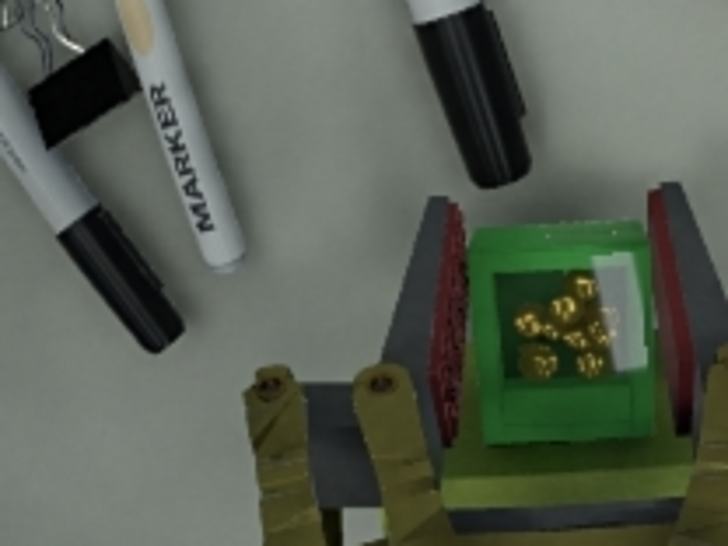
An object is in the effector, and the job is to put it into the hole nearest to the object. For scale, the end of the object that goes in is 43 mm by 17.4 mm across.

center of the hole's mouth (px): (569, 422)
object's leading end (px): (568, 424)
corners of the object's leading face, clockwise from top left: (488, 410), (648, 403), (654, 438), (483, 446)
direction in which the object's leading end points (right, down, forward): [0.07, 0.96, 0.26]
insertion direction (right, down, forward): [0.09, 0.96, 0.25]
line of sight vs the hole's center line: 56°
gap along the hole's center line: 0.9 mm
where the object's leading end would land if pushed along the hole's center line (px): (568, 427)

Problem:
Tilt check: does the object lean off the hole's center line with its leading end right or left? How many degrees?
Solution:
1° left

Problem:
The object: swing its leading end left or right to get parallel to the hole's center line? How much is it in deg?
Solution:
1° right

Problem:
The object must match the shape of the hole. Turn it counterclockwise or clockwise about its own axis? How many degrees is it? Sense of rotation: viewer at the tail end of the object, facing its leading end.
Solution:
1° counterclockwise

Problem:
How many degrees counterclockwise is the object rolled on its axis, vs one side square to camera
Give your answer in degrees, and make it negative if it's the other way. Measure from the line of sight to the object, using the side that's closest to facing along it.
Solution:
-1

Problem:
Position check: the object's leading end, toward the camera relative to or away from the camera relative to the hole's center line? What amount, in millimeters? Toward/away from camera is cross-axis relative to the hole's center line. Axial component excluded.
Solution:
2.3 mm toward
